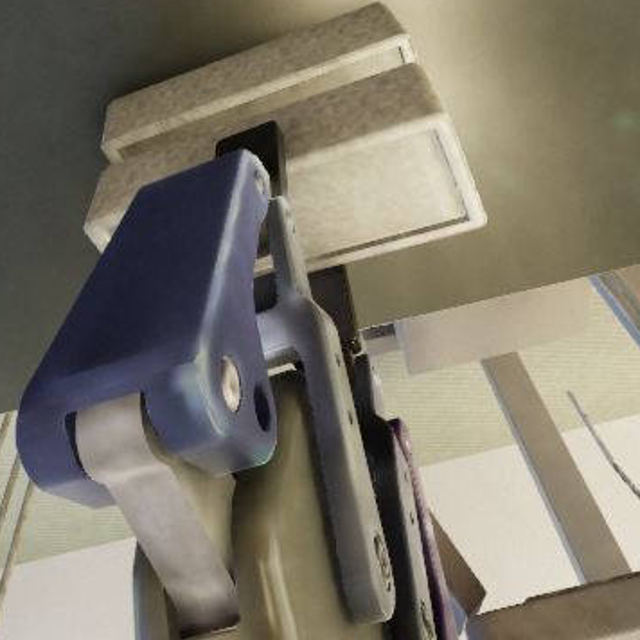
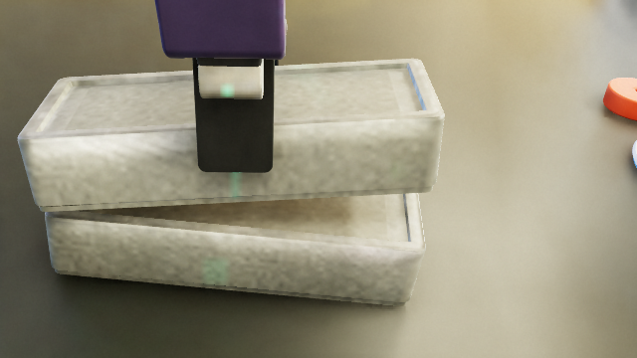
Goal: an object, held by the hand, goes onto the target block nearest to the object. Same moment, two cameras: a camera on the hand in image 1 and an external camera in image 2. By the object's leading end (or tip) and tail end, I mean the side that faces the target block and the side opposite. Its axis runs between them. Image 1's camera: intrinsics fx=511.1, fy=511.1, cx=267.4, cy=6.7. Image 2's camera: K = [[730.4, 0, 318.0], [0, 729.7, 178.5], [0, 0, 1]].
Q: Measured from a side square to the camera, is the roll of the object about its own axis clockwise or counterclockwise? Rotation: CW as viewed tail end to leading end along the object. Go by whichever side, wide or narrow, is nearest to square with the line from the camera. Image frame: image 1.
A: Counterclockwise

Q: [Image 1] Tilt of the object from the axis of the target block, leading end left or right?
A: Right

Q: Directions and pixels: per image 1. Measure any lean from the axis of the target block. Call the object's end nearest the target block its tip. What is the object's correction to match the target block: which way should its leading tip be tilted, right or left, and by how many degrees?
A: Left, 8.3 degrees

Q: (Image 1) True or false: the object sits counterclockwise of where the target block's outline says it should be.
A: True.

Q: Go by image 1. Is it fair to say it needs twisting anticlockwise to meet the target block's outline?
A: No

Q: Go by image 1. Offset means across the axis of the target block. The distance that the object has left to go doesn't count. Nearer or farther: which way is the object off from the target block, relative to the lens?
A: Farther

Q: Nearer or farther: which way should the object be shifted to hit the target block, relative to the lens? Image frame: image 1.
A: Nearer
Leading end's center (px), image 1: x=276, y=161
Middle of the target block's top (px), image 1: x=272, y=136
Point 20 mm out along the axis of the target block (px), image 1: x=278, y=172
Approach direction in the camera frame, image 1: [-0.10, -0.41, 0.91]
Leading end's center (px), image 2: x=241, y=169
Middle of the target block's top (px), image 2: x=244, y=192
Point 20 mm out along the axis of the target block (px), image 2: x=246, y=143
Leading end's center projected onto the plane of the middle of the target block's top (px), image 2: x=240, y=196
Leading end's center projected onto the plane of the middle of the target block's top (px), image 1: x=273, y=142
